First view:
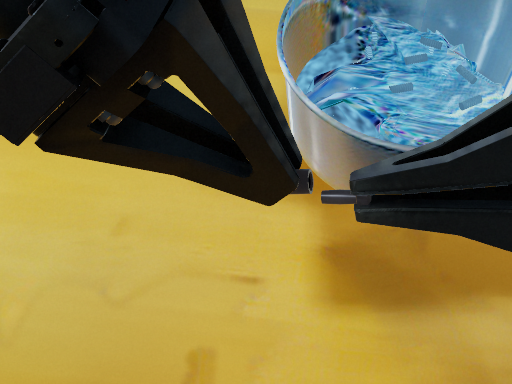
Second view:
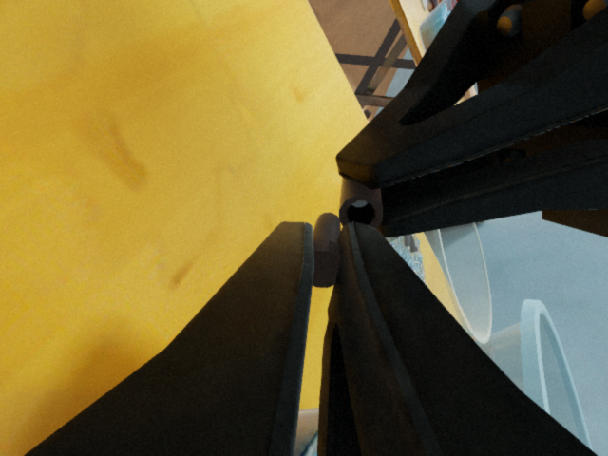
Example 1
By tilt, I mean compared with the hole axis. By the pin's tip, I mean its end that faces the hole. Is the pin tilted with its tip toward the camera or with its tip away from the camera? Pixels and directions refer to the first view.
It's tilted 4° with its tip away from the camera.
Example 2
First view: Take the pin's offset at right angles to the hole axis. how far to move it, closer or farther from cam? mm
closer, 2.4 mm
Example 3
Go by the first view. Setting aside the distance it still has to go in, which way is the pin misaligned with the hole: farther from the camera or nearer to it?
Farther
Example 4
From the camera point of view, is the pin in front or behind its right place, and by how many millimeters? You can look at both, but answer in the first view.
Behind, 2.4 mm
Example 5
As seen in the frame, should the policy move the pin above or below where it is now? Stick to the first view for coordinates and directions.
Above
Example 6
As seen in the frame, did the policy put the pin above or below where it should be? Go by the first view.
Below
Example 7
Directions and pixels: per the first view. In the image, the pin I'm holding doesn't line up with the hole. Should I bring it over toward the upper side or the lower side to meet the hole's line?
upper
